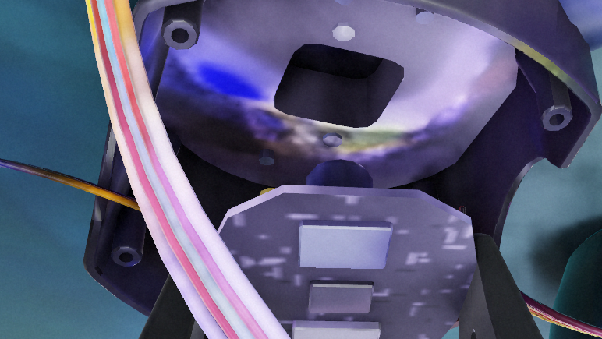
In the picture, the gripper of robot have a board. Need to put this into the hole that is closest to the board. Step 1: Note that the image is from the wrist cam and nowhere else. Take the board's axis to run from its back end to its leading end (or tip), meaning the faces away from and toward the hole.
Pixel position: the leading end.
(339, 175)
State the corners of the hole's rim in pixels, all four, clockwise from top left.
(298, 38), (412, 64), (371, 131), (267, 110)
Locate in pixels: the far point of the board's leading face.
(339, 193)
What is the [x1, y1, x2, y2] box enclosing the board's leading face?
[306, 156, 372, 193]
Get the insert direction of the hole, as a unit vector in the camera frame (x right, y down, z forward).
[-0.02, -0.84, 0.55]
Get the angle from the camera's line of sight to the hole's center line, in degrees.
50°
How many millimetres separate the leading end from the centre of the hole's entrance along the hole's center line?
16.0 mm
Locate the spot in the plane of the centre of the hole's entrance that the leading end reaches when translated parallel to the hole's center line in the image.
(338, 105)
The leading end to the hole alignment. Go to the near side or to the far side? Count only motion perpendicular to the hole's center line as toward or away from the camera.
Near side
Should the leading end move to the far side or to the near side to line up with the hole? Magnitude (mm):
Near side, 4.9 mm
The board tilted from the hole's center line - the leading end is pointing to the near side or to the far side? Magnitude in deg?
0°
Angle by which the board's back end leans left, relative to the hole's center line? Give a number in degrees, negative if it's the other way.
0
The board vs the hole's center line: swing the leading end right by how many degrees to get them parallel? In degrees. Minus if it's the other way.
0
